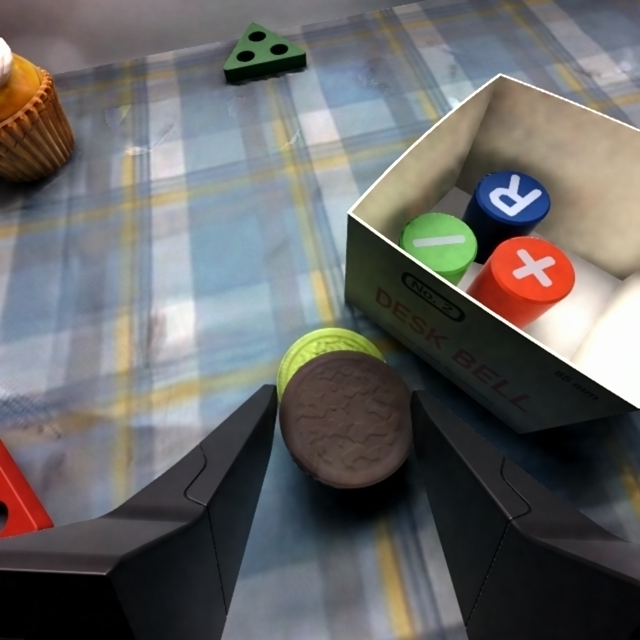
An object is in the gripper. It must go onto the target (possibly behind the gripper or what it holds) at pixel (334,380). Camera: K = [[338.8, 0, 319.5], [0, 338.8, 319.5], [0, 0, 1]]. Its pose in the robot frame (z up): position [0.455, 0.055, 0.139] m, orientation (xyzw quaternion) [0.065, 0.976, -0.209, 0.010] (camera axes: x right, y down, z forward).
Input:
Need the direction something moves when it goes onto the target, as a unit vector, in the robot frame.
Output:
[0.00, 0.00, -1.00]
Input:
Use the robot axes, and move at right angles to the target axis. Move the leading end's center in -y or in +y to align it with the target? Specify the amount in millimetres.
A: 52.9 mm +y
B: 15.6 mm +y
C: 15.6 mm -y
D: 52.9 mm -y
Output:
C
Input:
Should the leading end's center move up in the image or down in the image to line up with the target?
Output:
Up
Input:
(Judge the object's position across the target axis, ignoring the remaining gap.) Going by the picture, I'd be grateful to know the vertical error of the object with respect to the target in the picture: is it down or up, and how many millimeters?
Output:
Down, 15.2 mm
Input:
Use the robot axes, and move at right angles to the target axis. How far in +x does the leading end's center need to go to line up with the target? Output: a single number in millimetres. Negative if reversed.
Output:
+2.1
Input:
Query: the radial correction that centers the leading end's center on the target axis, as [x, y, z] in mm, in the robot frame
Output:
[2.1, -15.6, 0.0]
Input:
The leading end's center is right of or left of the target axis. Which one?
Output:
Right
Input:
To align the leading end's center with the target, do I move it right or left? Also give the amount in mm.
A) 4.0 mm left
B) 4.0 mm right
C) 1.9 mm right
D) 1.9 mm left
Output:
A
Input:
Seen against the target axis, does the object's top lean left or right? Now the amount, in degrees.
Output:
2° right
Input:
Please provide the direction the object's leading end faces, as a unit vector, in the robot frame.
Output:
[0.05, 0.11, -0.99]
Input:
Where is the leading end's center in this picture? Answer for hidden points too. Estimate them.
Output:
(346, 416)
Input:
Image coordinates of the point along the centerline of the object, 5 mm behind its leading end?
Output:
(347, 412)
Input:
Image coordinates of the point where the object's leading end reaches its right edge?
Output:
(412, 416)
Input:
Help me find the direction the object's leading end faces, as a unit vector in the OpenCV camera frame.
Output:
[0.01, 0.51, 0.86]
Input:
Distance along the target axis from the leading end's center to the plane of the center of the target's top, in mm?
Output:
Can't tell exactly from nearly end-on: about 3 to 17 mm. A side view would settle it.
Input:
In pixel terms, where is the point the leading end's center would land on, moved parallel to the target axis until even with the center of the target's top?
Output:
(345, 420)
